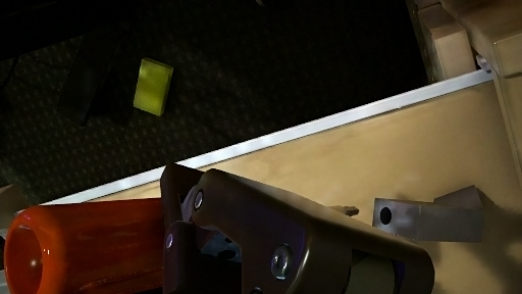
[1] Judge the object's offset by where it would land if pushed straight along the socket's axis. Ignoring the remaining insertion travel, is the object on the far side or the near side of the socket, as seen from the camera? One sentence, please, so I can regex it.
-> It is on the far side.
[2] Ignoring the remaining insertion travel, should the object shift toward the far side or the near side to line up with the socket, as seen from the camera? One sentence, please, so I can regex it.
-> It should shift toward the near side.
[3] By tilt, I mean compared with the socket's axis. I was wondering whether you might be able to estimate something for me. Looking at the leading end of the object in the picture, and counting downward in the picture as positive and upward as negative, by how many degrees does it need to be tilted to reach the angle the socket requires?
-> +6°
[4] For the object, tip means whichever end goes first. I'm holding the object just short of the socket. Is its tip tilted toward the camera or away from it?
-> Away from the camera.
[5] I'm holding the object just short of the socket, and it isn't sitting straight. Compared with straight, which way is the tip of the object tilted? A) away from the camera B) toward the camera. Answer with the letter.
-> A
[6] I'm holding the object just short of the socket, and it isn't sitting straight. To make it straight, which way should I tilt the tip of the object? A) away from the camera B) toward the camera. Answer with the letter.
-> B
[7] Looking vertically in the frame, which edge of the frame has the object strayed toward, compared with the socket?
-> The top edge
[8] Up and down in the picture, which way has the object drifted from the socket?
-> Up
